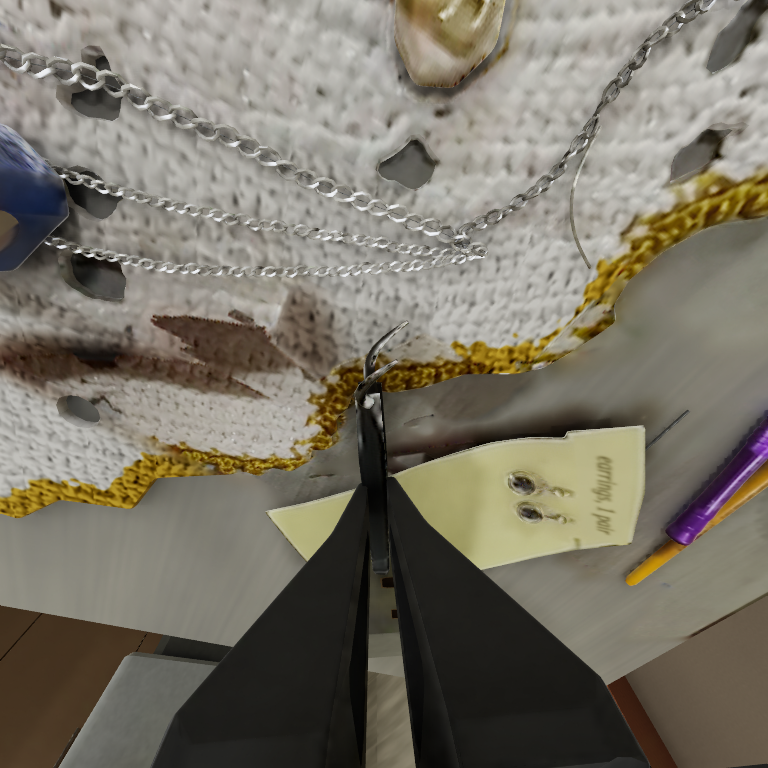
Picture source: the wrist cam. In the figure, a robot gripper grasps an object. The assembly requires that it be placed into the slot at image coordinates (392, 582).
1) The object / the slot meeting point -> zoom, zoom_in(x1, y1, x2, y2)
zoom_in(320, 520, 420, 620)
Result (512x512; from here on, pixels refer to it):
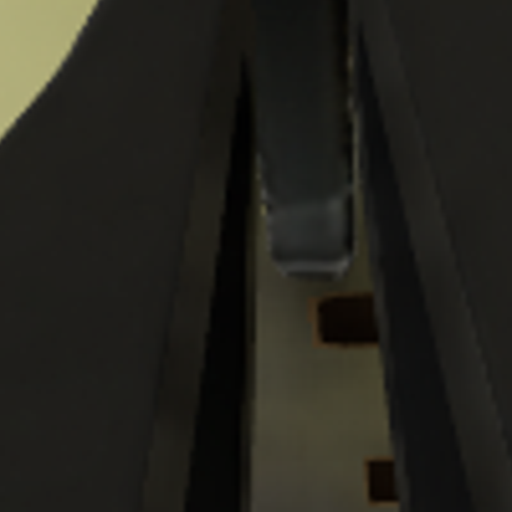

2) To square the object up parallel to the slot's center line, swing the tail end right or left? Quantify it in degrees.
right, 3°

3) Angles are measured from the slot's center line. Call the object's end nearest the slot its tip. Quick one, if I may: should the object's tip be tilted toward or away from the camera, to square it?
Toward

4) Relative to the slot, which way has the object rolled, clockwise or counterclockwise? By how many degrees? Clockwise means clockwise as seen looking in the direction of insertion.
clockwise, 8°

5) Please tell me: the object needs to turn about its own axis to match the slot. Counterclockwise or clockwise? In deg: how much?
counterclockwise, 8°

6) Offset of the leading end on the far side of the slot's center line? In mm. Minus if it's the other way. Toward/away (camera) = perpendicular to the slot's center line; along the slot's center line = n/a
-2.1

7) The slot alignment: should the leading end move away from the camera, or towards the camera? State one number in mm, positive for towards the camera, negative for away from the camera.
-2.1

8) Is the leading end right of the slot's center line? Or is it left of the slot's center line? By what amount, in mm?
left, 5.9 mm
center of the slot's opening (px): (371, 318)
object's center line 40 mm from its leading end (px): (300, 28)
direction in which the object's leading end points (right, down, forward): [0.02, 0.83, 0.55]
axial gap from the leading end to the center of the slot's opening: 10.5 mm
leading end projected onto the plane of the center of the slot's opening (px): (309, 334)
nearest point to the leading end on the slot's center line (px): (377, 253)
